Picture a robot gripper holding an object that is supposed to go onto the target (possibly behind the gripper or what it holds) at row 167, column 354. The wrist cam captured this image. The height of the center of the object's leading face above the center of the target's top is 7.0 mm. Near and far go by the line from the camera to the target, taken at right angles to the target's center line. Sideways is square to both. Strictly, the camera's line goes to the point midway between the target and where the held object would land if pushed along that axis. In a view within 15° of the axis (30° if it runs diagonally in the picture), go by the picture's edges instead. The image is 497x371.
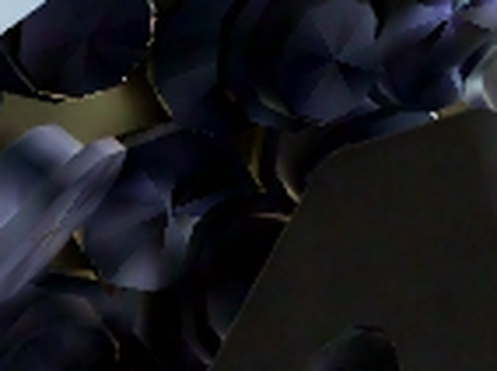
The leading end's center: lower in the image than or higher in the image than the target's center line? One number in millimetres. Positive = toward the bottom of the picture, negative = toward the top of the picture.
0
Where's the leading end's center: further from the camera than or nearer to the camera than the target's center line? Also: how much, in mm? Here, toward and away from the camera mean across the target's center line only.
nearer, 4 mm
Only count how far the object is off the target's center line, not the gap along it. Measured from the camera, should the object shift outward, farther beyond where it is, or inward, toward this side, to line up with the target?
Outward
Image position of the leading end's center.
(379, 184)
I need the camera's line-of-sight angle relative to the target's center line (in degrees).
43 degrees
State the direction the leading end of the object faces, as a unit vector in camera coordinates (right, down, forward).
[-0.58, -0.37, 0.73]
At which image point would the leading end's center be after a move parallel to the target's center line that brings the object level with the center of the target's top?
(330, 143)
